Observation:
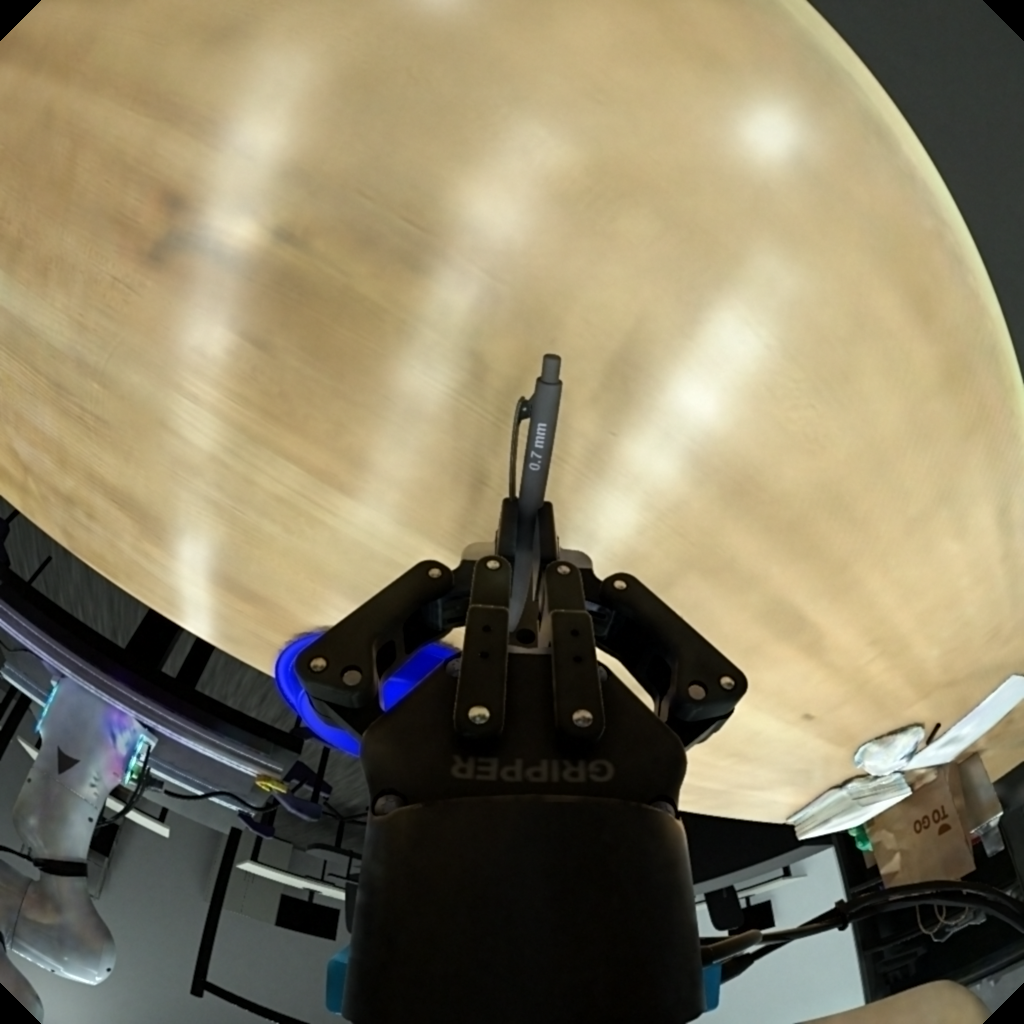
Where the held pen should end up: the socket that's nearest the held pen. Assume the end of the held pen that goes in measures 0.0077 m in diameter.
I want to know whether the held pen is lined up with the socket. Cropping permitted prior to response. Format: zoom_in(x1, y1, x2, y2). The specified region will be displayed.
zoom_in(460, 570, 560, 670)
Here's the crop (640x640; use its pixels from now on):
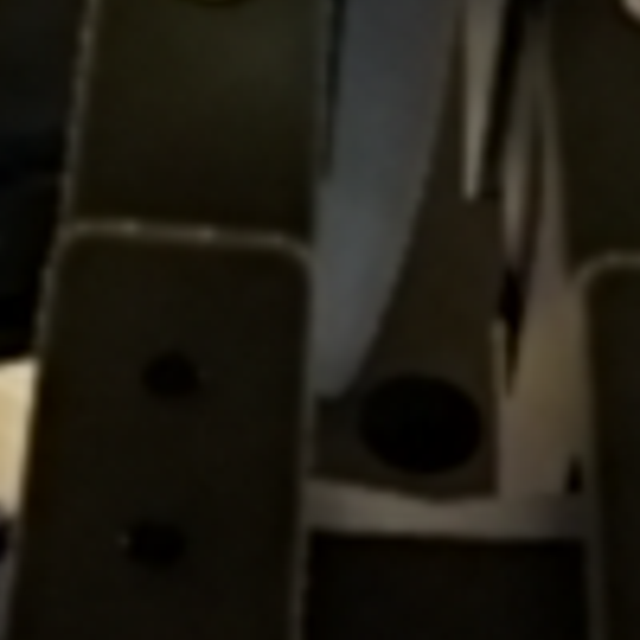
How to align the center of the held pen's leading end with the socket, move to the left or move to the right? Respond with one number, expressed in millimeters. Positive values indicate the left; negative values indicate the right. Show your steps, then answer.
Leading end at (324, 377), socket at (420, 423)
Gap along the axis ≈ 0.3 mm
Pushed straight in, it lands at (324, 379)
Its miss has a component of 101.5 px to the left
Scale that way ≈ 12.87 px/mm
Offset = 101.5 / 12.87 = 7.9 mm
Final answer: -7.9
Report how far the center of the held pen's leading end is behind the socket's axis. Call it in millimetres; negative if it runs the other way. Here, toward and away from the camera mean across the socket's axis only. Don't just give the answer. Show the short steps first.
Leading end at (324, 377), socket at (420, 423)
Gap along the axis ≈ 0.3 mm
Pushed straight in, it lands at (324, 379)
Its miss has a component of 28.3 px away from the viewer
Scale that way ≈ 9.82 px/mm
Offset = 28.3 / 9.82 = 2.9 mm
Final answer: +2.9
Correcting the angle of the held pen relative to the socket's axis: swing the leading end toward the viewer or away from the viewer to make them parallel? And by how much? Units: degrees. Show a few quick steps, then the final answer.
If it were straight, the held pen would be seen about 40° from end-on
It's seen about 40° from end-on
Its back end leans 40 - 40 = 0°
Final answer: 0°
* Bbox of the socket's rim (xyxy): [356, 374, 483, 473]
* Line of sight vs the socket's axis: 39°
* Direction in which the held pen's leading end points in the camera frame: [-0.09, 0.81, 0.58]
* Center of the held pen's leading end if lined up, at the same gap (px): (420, 420)
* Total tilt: 0°
